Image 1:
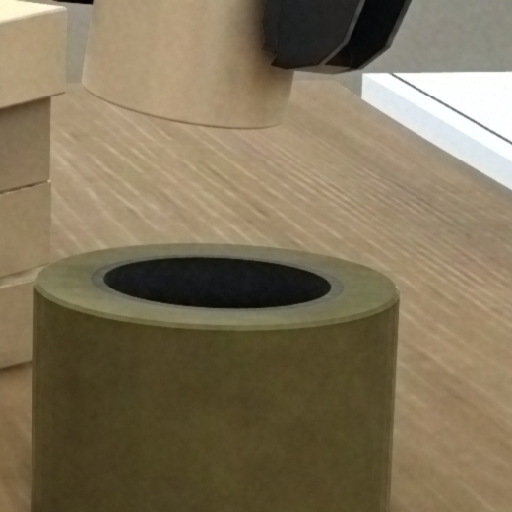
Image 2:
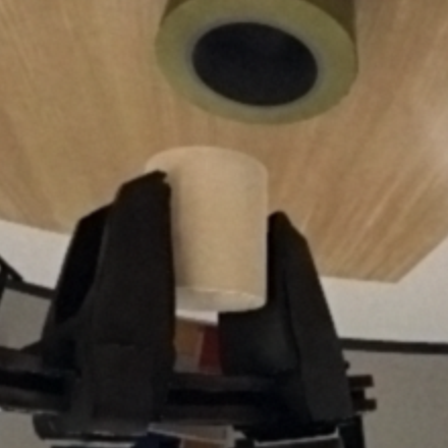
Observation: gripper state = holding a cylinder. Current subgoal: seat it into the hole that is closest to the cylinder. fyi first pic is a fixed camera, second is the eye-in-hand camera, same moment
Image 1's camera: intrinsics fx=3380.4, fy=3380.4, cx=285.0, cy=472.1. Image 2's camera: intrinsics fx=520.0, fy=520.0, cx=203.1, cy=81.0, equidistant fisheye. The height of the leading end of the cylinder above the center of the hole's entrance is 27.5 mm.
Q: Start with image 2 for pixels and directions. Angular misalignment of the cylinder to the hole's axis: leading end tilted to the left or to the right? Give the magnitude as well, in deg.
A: left, 7°
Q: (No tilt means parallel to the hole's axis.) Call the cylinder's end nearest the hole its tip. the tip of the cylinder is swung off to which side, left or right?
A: left
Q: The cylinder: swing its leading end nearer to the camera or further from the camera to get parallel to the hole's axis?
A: further
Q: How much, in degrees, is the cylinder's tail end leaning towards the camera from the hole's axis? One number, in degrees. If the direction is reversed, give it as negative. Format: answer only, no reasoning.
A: -4
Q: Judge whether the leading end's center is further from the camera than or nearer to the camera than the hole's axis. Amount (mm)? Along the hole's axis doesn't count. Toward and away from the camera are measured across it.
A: further, 7.4 mm
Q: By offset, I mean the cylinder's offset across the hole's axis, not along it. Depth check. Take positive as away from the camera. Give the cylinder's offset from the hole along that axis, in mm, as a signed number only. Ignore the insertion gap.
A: +7.4
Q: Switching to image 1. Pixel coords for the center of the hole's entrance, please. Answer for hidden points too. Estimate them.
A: (217, 282)
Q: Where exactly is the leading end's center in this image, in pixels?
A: (183, 101)
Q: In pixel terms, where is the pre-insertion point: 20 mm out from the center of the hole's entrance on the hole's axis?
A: (221, 144)
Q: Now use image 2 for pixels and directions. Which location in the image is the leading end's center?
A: (207, 171)
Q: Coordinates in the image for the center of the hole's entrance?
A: (254, 68)
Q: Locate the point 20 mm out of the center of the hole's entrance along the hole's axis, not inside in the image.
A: (244, 134)
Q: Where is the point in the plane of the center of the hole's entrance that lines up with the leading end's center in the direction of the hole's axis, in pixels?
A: (224, 81)
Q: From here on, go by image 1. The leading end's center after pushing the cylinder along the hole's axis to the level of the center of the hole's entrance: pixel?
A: (178, 294)
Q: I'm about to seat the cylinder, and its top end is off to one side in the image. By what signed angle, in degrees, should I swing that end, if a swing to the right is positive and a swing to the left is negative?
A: -8°
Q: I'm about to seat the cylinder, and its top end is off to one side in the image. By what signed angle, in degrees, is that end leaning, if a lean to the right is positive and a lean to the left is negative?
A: 8°
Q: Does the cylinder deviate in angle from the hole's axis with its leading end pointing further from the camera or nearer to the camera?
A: further
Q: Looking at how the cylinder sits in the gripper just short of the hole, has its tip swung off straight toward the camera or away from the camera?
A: Its tip has swung 2° away from the camera.
